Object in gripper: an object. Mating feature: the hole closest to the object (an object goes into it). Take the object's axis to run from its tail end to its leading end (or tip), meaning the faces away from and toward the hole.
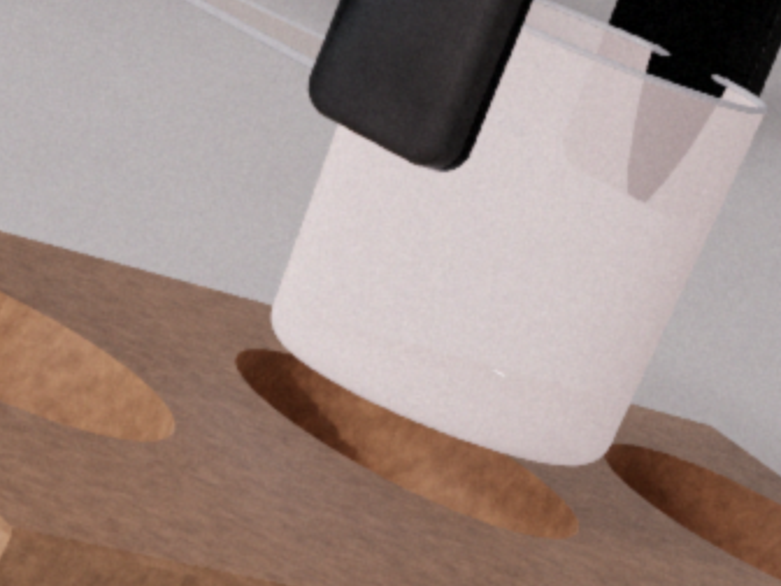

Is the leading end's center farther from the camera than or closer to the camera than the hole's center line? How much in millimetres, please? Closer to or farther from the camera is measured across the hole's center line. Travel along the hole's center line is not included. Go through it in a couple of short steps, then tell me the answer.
Leading end at (432, 399), hole at (408, 442)
Gap along the axis ≈ 6.1 mm
Pushed straight in, it lands at (409, 442)
Its miss has a component of 0.5 px farther from the camera
Scale that way ≈ 1.74 px/mm
Offset = 0.5 / 1.74 = 0.3 mm
Answer: farther, 0.3 mm
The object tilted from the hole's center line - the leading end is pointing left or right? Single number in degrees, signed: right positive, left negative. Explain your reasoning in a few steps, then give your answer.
Leading end at (432, 399)
30 mm back along its center line: (525, 170)
If it were straight, that would be at (544, 180)
The difference has a component of 20.7 px left
At about 8.35 px/mm, that's 20.7 / 8.35 = 2.5 mm
Its tail end leans asin(2.5 / 30) = 5° that way, so its leading end points right
Answer: +5
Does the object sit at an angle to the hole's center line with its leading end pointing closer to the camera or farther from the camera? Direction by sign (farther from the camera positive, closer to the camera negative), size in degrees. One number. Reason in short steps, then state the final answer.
Leading end at (432, 399)
30 mm back along its center line: (525, 170)
If it were straight, that would be at (544, 180)
The difference has a component of 1.2 px farther from the camera
At about 1.23 px/mm, that's 1.2 / 1.23 = 1.0 mm
Its tail end leans asin(1.0 / 30) = 2° that way, so its leading end points closer to the camera
Answer: -2
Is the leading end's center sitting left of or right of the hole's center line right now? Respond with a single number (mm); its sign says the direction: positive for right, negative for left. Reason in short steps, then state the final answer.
Leading end at (432, 399), hole at (408, 442)
Gap along the axis ≈ 6.1 mm
Pushed straight in, it lands at (409, 442)
Its miss has a component of 1.5 px right
Scale that way ≈ 8.25 px/mm
Offset = 1.5 / 8.25 = 0.2 mm
Answer: +0.2
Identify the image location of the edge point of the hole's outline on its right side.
(578, 530)
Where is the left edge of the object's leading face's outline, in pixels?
(268, 331)
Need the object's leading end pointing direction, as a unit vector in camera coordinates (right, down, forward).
[-0.38, 0.91, 0.17]
